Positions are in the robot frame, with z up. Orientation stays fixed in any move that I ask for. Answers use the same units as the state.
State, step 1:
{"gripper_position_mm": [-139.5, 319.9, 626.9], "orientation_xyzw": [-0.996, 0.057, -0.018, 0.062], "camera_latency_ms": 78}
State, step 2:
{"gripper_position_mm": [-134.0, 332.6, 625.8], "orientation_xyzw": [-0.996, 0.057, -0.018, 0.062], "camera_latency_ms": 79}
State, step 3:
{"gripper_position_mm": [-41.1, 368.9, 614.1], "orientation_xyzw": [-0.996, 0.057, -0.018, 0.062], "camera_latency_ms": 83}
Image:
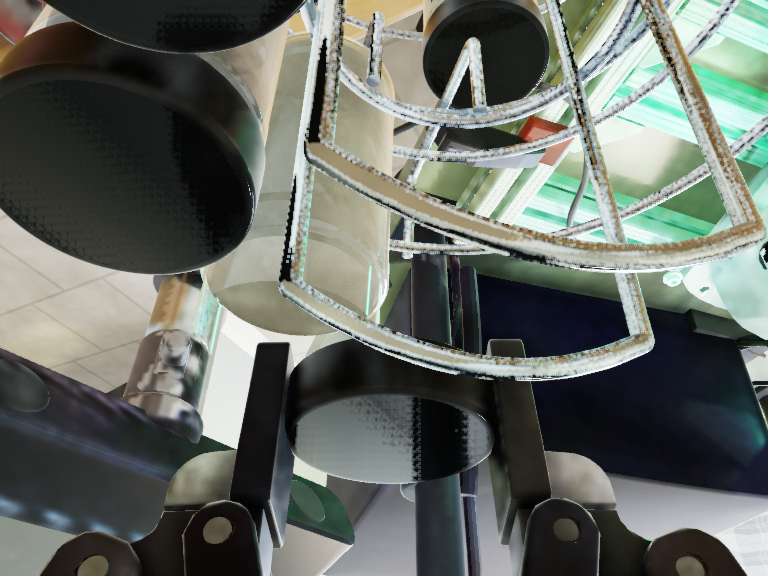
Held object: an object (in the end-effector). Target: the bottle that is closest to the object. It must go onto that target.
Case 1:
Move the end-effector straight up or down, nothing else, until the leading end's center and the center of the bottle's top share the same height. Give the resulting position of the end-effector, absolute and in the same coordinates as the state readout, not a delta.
[-41.1, 368.9, 593.4]

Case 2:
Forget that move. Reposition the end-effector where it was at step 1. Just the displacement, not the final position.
[-98.4, -49.0, 12.8]
